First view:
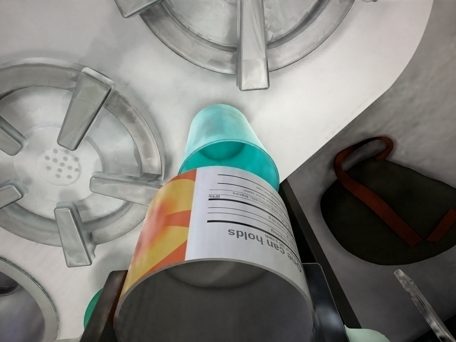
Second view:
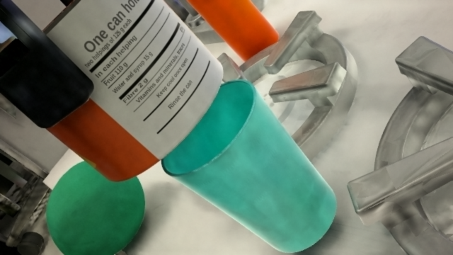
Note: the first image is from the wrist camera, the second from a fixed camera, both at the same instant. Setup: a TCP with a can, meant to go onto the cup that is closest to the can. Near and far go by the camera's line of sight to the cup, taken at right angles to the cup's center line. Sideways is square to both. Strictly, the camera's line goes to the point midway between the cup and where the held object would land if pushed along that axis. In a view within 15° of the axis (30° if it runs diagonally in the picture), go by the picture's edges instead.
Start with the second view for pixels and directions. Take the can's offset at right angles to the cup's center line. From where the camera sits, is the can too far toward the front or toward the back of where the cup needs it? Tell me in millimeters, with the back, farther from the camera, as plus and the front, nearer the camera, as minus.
+12.5 mm
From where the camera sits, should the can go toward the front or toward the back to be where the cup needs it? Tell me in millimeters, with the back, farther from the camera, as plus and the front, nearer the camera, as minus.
-12.5 mm
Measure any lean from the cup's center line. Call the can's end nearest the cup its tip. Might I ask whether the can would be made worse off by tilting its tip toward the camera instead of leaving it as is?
Yes
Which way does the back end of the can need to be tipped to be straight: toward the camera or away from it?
The back end needs to be tipped toward the camera.
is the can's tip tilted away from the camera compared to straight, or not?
no
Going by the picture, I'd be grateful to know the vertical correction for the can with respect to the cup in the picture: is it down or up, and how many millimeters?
Up, 9.8 mm
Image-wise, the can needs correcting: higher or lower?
Higher
